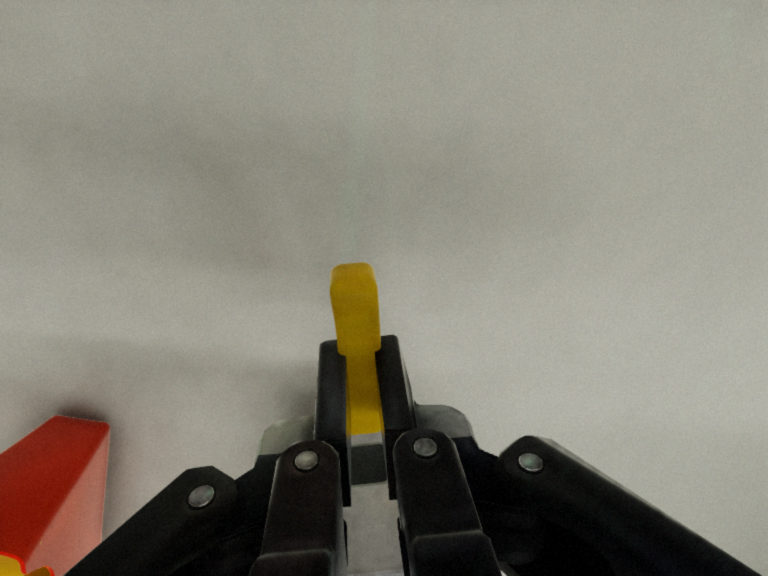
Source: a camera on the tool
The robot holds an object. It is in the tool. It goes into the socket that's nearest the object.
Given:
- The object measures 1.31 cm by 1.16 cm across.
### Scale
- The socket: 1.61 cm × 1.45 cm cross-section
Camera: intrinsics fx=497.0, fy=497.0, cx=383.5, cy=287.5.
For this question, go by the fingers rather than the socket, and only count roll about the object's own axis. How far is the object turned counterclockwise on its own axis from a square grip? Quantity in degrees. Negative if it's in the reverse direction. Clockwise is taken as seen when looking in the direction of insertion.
-2
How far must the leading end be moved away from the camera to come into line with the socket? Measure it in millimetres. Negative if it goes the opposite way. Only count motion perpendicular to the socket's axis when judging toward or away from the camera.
6
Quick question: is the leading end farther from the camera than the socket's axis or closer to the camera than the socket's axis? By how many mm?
6 mm closer
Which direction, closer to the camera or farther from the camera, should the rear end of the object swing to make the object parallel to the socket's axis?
Farther
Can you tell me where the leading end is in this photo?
(364, 422)
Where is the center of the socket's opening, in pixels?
(366, 463)
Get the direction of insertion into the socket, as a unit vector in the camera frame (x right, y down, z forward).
[0.03, 0.87, 0.50]
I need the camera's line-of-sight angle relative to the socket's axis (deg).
41
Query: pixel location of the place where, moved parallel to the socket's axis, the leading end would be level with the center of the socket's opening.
(368, 478)
